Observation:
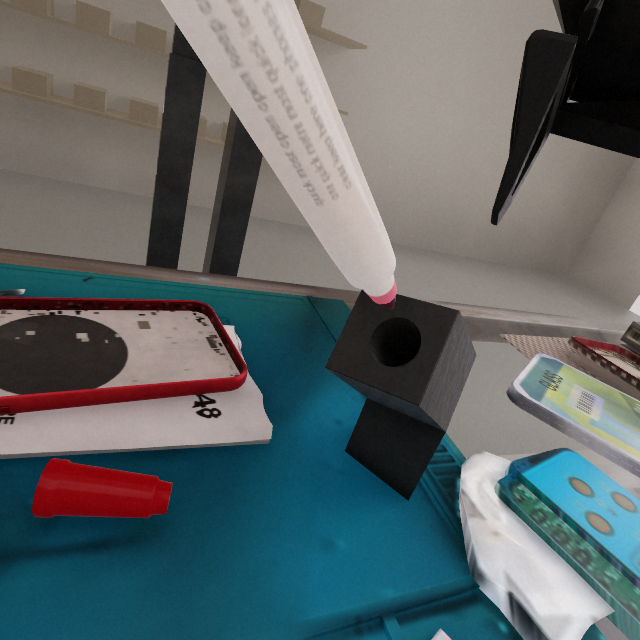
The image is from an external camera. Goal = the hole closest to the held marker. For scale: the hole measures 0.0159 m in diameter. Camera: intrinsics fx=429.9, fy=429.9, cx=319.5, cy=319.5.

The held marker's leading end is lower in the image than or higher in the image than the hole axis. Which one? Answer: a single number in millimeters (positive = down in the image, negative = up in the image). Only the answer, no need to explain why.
-1.6

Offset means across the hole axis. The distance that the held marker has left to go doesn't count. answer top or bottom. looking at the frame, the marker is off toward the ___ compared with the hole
top

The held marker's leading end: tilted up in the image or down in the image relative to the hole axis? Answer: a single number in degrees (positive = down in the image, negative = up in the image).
-1

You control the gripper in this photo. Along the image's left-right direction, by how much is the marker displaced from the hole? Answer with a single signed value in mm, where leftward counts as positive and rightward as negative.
-4.9 mm

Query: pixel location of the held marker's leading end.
[390, 306]

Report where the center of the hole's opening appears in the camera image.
[394, 341]

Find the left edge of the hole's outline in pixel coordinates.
[369, 345]

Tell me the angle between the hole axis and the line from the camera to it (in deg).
26

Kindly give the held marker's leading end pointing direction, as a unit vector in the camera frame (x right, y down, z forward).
[0.36, 0.38, 0.85]

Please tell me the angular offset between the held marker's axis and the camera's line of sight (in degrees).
28

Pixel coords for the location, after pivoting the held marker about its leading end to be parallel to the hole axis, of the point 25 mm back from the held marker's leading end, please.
[357, 258]

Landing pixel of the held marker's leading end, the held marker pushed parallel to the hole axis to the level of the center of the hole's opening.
[410, 334]
